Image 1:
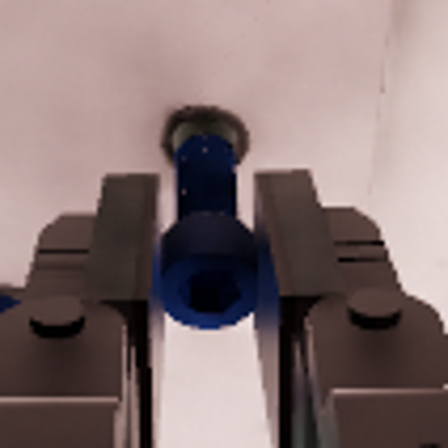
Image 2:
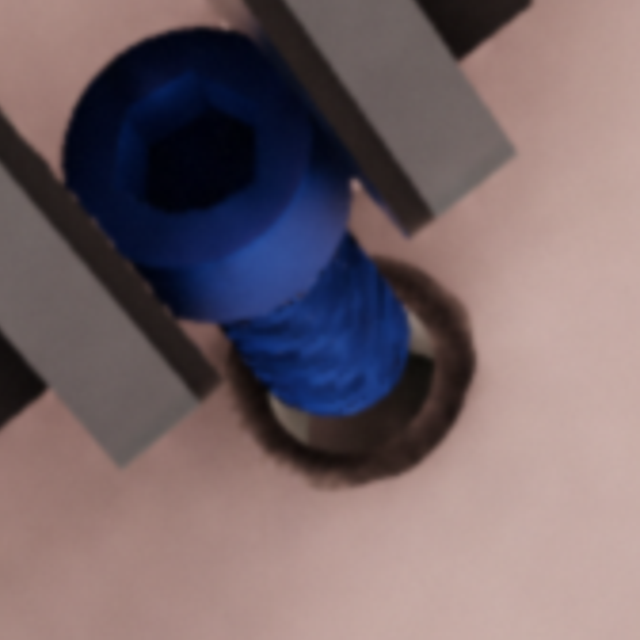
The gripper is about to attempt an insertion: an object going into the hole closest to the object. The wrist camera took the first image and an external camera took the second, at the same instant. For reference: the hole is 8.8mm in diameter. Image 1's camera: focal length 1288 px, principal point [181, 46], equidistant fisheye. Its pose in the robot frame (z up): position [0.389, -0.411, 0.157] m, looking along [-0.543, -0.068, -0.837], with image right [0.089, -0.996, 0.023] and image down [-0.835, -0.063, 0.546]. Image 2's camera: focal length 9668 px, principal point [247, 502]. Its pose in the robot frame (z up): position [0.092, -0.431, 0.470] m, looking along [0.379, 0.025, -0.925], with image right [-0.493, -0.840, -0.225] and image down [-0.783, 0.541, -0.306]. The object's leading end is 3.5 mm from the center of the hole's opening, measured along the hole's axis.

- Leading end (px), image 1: [204, 155]
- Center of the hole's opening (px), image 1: [203, 141]
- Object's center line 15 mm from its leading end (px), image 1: [207, 224]
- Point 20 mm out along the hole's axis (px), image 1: [209, 238]
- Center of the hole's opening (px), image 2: [350, 370]
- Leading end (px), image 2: [332, 343]
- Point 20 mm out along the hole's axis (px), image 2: [262, 240]
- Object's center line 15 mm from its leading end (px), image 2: [255, 240]
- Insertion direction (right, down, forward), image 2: [0.22, 0.31, 0.92]
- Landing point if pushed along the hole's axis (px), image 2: [347, 365]
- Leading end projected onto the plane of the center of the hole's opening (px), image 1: [204, 140]
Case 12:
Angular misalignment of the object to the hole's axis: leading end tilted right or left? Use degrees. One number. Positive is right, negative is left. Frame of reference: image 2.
2
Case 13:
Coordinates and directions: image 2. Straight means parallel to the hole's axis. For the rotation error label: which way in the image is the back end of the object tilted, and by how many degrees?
Left, 2°
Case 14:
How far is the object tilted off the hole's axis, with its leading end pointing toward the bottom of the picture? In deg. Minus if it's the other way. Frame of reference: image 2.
1
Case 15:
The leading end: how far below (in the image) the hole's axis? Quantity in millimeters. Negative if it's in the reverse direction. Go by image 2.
0
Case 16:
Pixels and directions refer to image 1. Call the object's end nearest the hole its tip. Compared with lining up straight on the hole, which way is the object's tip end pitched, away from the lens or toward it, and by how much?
Away from the lens, 2°
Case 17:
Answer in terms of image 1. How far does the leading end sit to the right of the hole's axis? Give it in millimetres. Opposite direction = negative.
0
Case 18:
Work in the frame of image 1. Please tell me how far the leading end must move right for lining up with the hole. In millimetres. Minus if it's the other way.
0
